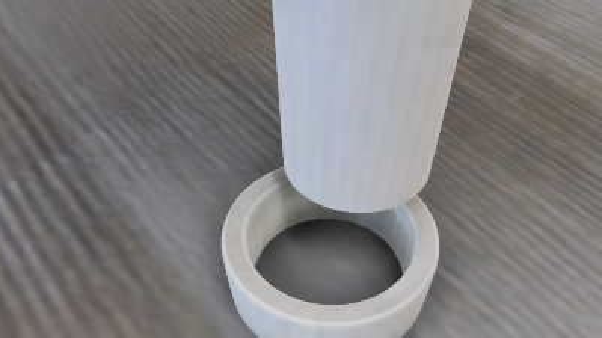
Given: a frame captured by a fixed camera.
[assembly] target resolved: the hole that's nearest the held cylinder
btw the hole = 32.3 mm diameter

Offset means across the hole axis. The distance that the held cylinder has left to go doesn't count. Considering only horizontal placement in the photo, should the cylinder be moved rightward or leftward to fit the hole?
It should be moved leftward.
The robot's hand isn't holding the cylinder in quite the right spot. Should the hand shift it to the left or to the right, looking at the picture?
It should shift it to the left.
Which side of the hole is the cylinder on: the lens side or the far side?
the far side
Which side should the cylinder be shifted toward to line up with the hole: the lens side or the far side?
the lens side
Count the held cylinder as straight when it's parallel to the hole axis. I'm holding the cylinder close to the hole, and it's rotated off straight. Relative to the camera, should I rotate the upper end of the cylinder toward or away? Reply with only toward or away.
toward
